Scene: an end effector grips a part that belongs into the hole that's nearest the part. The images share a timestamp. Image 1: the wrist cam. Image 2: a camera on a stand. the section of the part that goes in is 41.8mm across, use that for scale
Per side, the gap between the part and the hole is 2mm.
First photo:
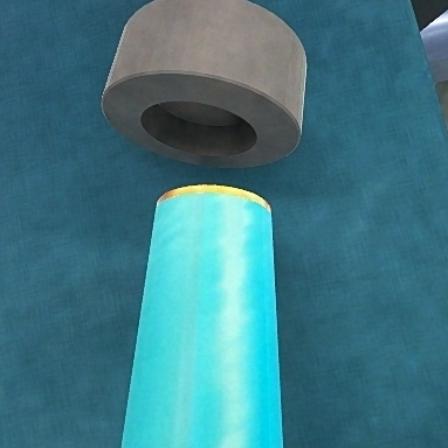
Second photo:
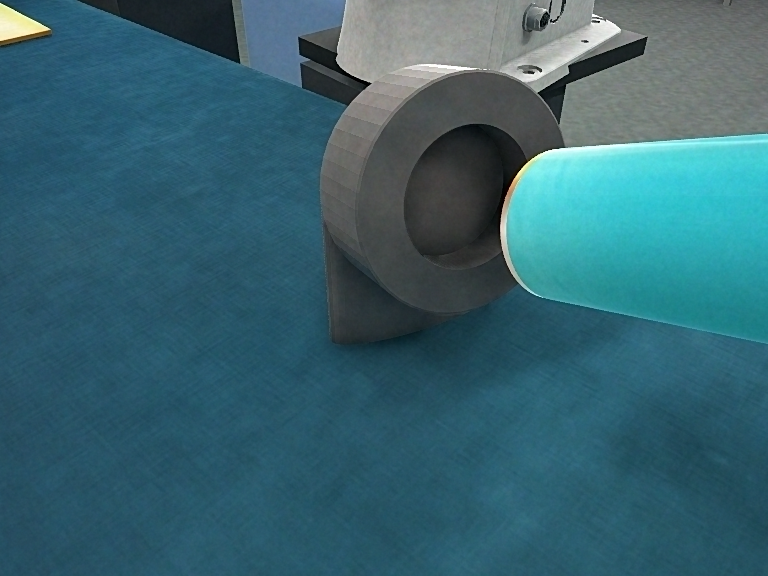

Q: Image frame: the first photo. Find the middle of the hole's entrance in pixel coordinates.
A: (197, 132)
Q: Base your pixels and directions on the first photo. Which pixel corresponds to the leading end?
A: (212, 209)
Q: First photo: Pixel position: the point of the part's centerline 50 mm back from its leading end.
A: (205, 368)
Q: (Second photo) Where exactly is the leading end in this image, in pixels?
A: (557, 224)
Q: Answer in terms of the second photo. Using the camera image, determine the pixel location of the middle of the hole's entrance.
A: (469, 199)
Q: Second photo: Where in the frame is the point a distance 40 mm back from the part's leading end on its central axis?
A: (683, 233)
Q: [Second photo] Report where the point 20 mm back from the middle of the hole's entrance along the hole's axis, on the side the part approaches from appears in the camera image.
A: (507, 215)
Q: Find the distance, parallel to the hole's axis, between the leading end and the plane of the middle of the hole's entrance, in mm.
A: 28.5 mm
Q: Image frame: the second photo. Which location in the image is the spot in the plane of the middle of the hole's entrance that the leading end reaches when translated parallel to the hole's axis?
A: (499, 201)
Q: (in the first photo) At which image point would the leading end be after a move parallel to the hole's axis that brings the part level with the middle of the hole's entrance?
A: (224, 140)
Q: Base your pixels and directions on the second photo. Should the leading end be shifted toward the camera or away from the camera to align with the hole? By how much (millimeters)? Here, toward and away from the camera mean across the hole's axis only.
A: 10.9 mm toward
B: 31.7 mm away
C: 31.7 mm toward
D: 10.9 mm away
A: A
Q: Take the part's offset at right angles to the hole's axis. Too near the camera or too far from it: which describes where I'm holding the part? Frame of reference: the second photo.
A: Too far from it.
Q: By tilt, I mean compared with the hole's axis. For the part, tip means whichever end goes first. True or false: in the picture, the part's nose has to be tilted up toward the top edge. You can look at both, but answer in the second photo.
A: True
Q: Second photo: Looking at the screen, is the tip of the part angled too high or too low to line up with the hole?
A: Too low
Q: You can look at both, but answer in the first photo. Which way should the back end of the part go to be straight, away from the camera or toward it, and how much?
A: Away from the camera, 11 degrees.
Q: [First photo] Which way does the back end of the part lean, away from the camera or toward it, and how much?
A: Toward the camera, 11 degrees.
